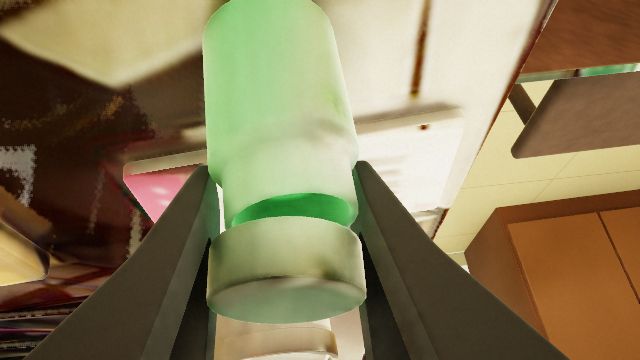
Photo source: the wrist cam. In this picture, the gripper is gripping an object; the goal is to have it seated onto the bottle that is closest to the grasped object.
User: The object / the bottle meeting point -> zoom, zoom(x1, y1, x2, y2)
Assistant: zoom(190, 110, 430, 350)
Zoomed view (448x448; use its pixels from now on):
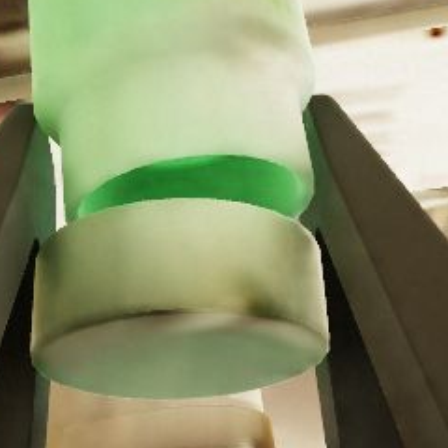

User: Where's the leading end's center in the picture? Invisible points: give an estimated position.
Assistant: (179, 259)

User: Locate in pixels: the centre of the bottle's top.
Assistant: (192, 211)

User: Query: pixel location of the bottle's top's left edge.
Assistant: (64, 227)

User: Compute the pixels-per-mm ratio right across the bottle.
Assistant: 10.1

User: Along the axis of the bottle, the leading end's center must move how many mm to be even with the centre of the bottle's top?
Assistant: 1.7 mm

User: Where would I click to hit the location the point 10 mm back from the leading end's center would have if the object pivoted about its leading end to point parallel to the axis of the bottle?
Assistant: (190, 351)

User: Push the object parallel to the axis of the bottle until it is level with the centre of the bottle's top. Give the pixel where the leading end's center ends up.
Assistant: (177, 243)

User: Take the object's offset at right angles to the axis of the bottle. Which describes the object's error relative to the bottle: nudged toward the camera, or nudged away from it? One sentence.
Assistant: It's nudged away from the camera.

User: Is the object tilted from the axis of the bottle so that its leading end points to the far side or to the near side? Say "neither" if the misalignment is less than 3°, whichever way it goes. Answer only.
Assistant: neither

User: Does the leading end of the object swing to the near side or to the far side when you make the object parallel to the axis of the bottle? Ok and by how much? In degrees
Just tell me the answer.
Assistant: Near side, 1°

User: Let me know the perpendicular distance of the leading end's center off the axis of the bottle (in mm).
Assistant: 7.9 mm
